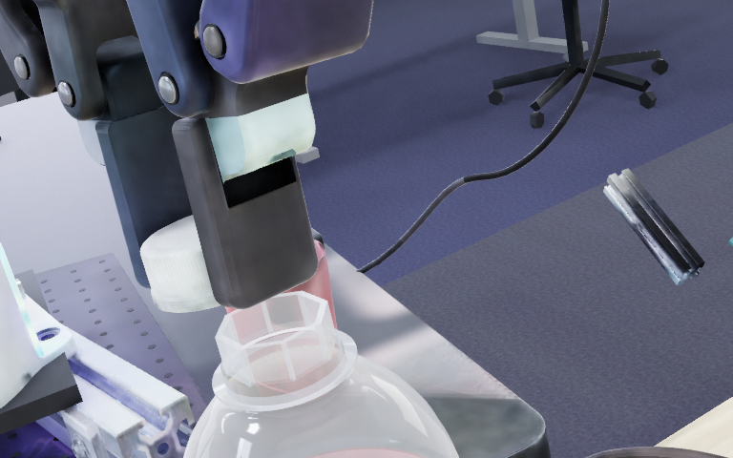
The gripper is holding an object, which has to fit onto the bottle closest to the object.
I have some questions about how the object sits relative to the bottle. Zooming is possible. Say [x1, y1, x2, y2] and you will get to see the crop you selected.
[50, 90, 400, 440]
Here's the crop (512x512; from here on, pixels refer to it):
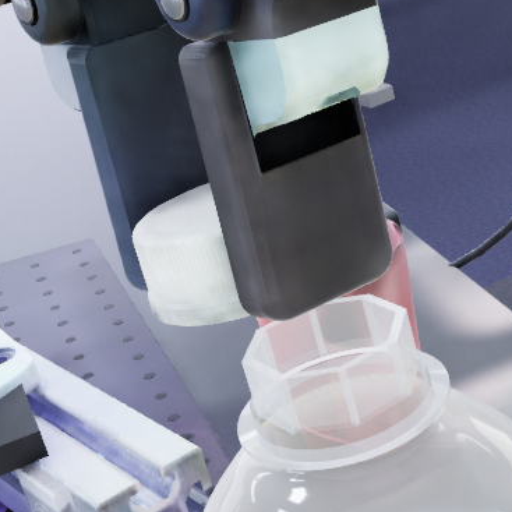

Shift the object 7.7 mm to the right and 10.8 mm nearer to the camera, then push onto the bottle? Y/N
No. Tilt the object's rear end 2° to the right and 5° nearer to the camera, pivoting on its bottom. Then make that move, and slide it straight on.
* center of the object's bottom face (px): (251, 280)
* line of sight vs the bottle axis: 64°
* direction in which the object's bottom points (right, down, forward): [0.26, 0.92, 0.30]
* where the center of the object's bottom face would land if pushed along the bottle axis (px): (263, 318)
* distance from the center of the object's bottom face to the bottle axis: 13.3 mm
